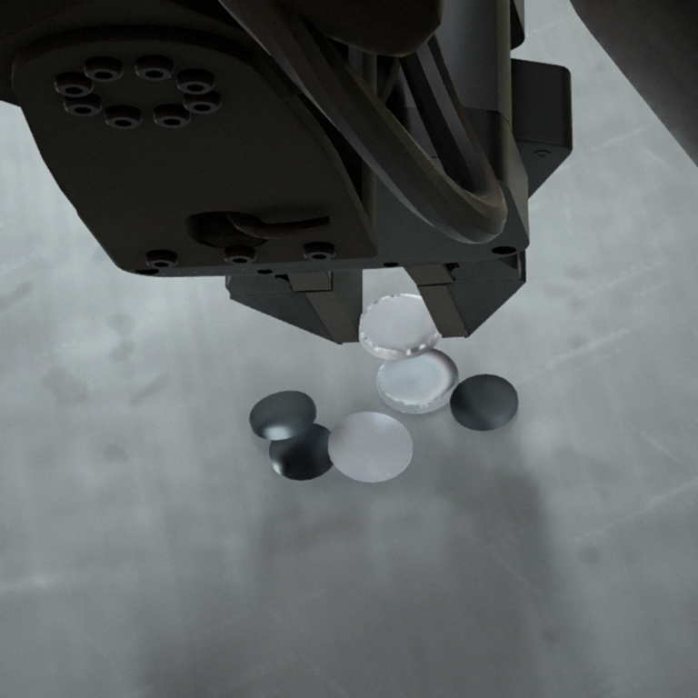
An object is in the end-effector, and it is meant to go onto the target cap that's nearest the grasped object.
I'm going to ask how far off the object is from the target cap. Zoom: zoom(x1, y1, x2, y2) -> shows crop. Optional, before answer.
zoom(300, 240, 560, 500)
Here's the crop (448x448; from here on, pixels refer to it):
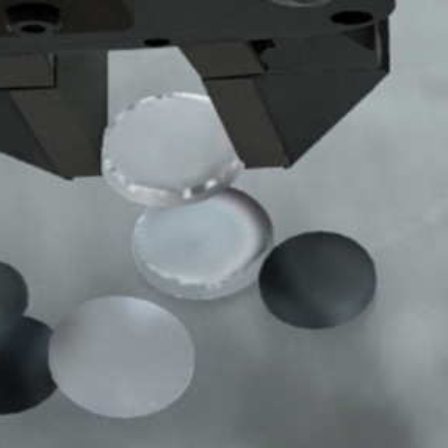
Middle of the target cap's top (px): (202, 232)
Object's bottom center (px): (174, 155)
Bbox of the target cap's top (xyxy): [131, 179, 273, 286]
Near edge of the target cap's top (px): (208, 286)
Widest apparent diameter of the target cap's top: 142 px
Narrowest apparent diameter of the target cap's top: 106 px
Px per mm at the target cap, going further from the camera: 5.5
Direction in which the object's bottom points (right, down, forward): [0.11, 0.72, 0.69]
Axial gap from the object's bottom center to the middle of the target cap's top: 26.9 mm
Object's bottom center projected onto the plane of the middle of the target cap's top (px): (190, 291)
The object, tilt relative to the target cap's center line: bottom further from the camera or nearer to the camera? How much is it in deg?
Nearer, 4°
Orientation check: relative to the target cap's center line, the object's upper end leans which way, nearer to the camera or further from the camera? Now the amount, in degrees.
Further, 4°
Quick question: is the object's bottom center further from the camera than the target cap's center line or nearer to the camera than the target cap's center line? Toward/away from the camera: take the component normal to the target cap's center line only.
Nearer
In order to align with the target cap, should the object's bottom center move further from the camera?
Yes
